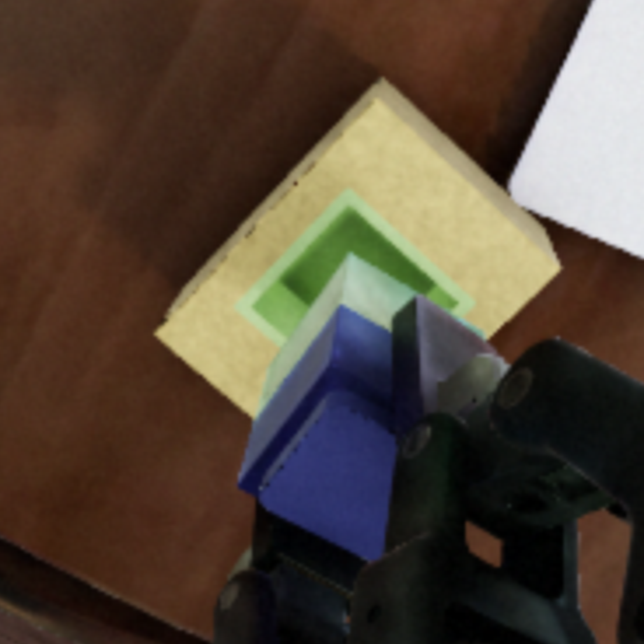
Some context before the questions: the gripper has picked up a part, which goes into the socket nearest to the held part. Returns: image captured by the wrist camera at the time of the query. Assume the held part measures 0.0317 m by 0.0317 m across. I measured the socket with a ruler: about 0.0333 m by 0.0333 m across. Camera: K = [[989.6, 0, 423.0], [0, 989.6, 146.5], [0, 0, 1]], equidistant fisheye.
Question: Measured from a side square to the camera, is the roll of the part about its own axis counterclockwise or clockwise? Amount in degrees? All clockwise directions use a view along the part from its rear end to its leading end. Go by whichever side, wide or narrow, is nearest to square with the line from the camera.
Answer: 27° clockwise
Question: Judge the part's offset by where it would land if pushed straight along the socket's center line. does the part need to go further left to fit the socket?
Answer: yes
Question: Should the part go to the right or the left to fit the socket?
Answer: It should go to the left.
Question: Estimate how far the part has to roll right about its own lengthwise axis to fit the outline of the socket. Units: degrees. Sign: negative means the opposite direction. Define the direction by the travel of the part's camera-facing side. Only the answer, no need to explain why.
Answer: 10
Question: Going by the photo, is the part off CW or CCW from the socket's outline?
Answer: It's off 10° CCW.
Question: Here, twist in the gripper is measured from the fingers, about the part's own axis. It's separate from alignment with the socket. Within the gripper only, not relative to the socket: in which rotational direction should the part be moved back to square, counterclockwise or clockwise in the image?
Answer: Clockwise
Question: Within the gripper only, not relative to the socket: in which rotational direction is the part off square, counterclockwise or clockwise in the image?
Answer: Counterclockwise
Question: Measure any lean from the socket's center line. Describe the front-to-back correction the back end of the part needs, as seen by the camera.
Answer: Leaning toward the camera
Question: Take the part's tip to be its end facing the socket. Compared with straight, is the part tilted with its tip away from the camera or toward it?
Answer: It's tilted with its tip toward the camera.
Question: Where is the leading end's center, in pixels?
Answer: (375, 349)
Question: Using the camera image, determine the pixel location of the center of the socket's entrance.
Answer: (353, 305)
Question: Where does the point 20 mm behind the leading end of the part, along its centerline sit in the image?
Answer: (369, 407)
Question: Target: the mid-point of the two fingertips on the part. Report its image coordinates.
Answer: (380, 391)
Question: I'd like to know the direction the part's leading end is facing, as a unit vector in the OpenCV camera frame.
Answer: [0.01, -0.35, 0.94]
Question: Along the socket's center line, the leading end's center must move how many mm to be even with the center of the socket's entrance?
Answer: 24.0 mm
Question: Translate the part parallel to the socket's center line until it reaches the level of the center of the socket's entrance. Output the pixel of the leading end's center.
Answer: (379, 306)
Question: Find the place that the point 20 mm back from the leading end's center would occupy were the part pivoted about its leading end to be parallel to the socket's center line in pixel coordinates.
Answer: (370, 393)
